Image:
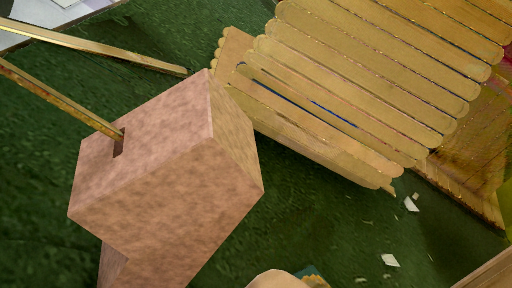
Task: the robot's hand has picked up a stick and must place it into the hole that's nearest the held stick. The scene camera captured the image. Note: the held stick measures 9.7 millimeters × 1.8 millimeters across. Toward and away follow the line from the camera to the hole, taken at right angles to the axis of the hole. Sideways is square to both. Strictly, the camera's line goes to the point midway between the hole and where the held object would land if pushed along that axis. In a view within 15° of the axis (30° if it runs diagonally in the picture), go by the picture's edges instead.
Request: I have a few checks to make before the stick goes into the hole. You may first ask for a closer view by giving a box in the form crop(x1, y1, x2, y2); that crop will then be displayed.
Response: crop(0, 30, 180, 210)
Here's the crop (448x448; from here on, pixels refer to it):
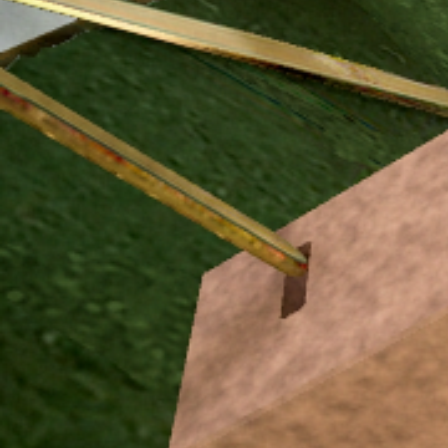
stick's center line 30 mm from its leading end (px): [52, 118]
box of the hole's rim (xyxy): [280, 242, 311, 318]
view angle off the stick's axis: 70°
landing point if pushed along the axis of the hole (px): [307, 269]
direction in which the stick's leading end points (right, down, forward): [0.69, 0.49, 0.54]
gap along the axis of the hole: 0 mm
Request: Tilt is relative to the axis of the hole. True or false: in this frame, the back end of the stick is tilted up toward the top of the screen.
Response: False
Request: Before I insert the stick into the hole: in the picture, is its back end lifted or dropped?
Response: Dropped
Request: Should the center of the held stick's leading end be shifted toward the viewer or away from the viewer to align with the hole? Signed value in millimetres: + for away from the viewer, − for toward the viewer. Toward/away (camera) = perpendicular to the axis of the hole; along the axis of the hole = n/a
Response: 0
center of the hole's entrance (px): [296, 279]
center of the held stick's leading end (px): [304, 268]
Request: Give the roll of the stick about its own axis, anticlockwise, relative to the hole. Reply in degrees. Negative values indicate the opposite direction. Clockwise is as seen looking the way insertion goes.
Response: 27
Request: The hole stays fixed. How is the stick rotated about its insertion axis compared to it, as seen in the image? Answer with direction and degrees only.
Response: counterclockwise 27 degrees
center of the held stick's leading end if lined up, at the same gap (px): [293, 277]
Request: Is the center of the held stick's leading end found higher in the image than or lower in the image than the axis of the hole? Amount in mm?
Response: higher, 2 mm
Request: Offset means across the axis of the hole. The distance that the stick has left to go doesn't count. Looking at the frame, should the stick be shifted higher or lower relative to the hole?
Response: Lower
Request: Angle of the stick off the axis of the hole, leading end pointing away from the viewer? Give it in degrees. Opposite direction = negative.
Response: -8
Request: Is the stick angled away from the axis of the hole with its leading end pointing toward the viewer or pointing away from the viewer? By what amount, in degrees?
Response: toward, 8°
